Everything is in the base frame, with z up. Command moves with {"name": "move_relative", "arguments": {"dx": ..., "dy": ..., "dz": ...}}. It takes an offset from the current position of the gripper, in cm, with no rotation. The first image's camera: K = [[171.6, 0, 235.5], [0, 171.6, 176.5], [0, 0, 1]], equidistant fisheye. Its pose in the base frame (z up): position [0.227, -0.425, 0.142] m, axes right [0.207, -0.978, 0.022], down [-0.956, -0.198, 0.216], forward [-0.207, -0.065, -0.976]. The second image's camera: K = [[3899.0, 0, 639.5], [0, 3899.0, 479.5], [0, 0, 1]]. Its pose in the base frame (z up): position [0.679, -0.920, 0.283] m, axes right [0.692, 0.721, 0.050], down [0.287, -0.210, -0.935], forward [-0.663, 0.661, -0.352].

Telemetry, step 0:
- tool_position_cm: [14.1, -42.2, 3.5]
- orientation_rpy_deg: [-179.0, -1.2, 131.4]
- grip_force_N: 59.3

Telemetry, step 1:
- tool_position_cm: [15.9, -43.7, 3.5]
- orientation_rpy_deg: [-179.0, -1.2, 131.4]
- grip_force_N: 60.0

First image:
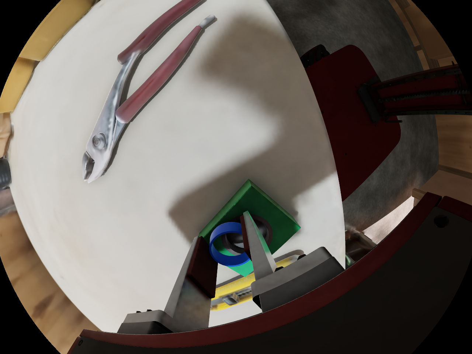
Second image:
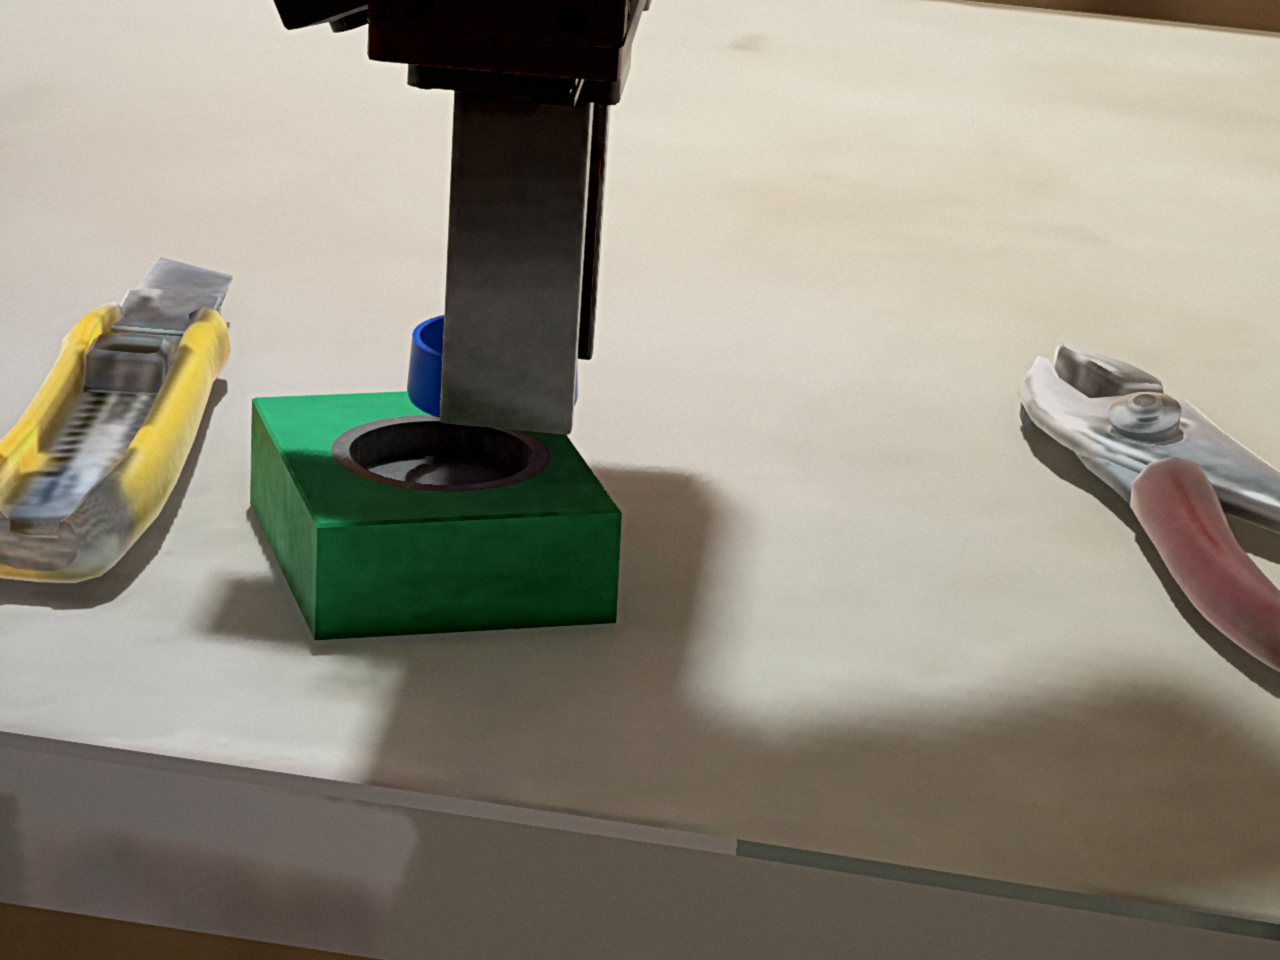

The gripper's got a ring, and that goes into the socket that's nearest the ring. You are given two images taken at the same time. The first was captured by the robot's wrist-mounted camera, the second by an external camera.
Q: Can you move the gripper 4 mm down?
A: {"name": "move_relative", "arguments": {"dx": 0.0, "dy": 0.0, "dz": -0.4}}

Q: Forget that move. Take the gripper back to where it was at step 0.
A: {"name": "move_relative", "arguments": {"dx": -1.8, "dy": 1.5, "dz": 0.0}}

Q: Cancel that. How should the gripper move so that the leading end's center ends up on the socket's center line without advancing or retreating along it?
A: {"name": "move_relative", "arguments": {"dx": 0.0, "dy": -1.3, "dz": 0.0}}
